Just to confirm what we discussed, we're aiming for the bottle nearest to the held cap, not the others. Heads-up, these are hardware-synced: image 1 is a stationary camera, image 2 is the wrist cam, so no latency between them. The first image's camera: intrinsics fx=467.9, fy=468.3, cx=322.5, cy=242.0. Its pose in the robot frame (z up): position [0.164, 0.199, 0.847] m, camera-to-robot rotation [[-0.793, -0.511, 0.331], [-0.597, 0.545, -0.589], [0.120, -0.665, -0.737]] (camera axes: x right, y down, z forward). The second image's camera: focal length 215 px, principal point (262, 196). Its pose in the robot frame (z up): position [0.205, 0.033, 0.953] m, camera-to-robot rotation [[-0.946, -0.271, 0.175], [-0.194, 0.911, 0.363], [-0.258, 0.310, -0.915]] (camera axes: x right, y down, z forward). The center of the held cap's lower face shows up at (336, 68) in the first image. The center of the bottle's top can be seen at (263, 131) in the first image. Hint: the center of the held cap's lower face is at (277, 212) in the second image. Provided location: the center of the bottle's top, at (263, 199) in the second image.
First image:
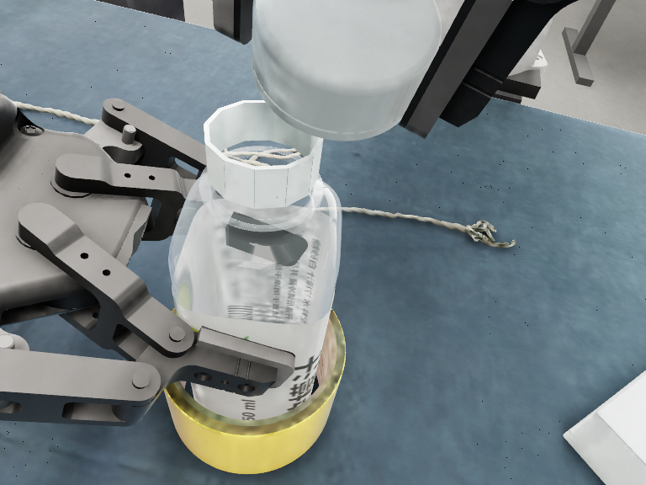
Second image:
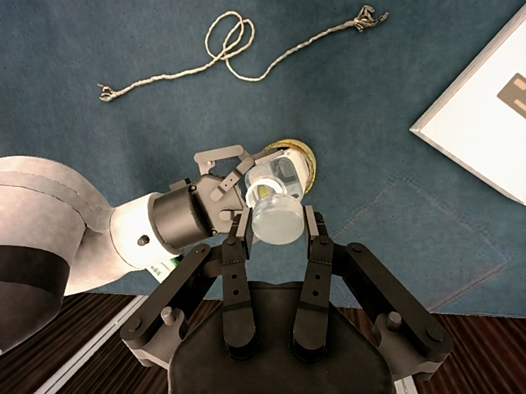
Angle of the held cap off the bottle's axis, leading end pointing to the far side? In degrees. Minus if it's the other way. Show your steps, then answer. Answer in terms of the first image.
If it were straight, the held cap would be seen about 63° from end-on
It's seen about 42° from end-on
Its rear end leans 63 - 42 = 21° to the near side, so its leading end points to the far side
=> 21

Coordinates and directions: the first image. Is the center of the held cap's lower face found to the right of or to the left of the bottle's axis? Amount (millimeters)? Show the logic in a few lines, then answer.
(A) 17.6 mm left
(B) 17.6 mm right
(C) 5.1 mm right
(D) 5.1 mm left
Leading end at (336, 68), bottle at (263, 131)
Gap along the axis ≈ 26.2 mm
Pushed straight on, it lands at (323, 155)
Its miss has a component of 61.4 px right
Scale that way ≈ 3.48 px/mm
Offset = 61.4 / 3.48 = 17.6 mm
=> B

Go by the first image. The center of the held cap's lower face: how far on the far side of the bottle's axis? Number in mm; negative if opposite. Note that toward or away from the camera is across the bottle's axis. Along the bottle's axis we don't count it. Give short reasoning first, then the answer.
The first image: leading end at (336, 68), bottle at (263, 131)
The second image: leading end at (277, 212), bottle at (263, 199)
Let g be the gap along the axis, d the offset away from the first image's camera, and s the offset to the right in the first image
s ≈ 17.6 mm
In the first image it looks 15.8 mm out along the axis: 0.82 g + 0.57 d - 0.04 s = 15.8
In the second image it looks 15.9 mm across the axis (right is positive): -0.87 d + 0.49 s = 15.9
Solving: g = 25.9 mm, d = -8.4 mm
=> -8.4
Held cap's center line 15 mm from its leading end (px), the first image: (348, 20)
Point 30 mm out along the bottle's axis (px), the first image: (267, 28)
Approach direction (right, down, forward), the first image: [-0.12, 0.67, 0.74]
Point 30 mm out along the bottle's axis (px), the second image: (253, 211)
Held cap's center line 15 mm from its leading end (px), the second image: (277, 225)
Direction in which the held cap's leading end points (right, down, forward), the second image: [0.06, -0.61, 0.79]
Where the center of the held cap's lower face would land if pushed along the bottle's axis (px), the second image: (283, 201)

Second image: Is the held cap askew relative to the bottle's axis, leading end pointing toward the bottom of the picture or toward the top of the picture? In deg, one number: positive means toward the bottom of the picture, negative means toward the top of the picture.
-19

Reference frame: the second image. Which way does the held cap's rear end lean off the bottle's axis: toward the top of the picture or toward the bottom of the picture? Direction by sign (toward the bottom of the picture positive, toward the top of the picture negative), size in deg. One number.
19
